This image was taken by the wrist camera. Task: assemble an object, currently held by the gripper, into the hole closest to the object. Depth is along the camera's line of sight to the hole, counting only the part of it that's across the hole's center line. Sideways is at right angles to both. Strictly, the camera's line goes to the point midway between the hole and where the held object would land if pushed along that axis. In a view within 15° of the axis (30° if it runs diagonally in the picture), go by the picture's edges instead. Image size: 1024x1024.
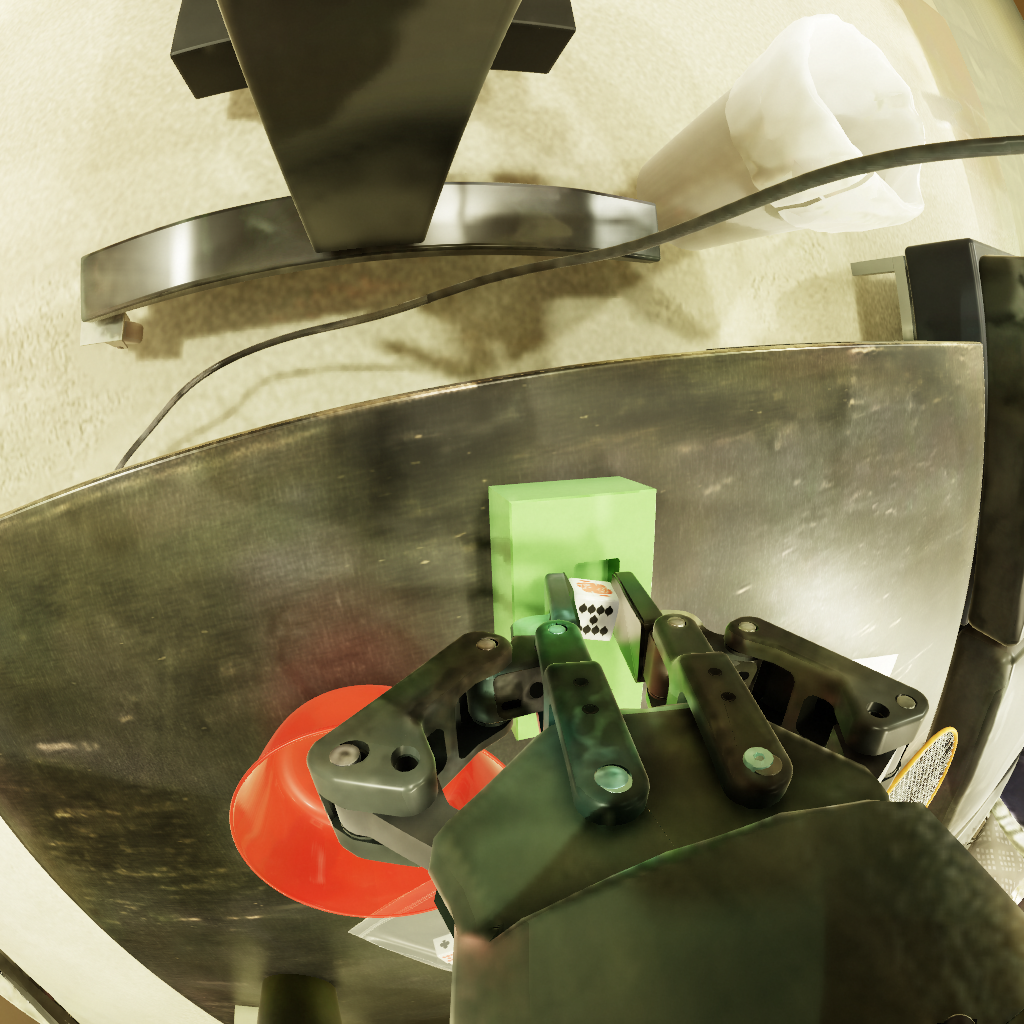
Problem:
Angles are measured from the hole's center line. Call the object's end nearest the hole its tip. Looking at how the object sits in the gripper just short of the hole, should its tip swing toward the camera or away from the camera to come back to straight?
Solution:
Its tip should swing 9° toward the camera.
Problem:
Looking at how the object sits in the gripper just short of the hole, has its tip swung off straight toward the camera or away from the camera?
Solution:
Its tip has swung 9° away from the camera.
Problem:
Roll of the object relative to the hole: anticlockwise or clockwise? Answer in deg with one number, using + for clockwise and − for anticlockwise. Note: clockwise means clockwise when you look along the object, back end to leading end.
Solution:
10
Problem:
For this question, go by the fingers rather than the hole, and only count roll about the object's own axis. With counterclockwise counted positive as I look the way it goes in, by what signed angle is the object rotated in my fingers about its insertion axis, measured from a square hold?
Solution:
-8°
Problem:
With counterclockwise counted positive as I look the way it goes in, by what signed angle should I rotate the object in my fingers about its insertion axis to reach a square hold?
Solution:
8°
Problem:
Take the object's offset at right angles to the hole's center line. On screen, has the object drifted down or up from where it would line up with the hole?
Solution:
Down
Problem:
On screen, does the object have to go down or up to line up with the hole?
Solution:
Up
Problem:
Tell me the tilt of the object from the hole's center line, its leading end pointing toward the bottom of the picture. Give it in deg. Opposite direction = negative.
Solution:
-12
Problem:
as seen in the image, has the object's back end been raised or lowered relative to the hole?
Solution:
it's been lowered.
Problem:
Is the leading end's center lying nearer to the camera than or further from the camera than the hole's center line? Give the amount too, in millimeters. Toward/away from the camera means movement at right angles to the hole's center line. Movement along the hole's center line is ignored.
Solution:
3.1 mm nearer
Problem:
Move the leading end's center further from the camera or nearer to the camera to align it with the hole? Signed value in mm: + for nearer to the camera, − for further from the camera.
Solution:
-3.1
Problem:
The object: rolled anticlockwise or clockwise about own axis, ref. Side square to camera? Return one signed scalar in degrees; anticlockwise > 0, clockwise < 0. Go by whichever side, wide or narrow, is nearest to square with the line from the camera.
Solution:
-29
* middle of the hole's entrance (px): (596, 584)
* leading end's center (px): (585, 598)
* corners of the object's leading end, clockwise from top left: (567, 576), (611, 581), (602, 620), (559, 616)
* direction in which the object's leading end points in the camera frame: [-0.03, -0.27, 0.96]
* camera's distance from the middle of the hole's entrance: 18.6 cm
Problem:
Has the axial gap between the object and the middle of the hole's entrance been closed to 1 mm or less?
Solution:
no
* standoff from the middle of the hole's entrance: 5.4 mm
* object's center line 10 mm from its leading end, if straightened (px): (597, 609)
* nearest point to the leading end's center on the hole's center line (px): (603, 589)
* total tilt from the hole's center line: 15°
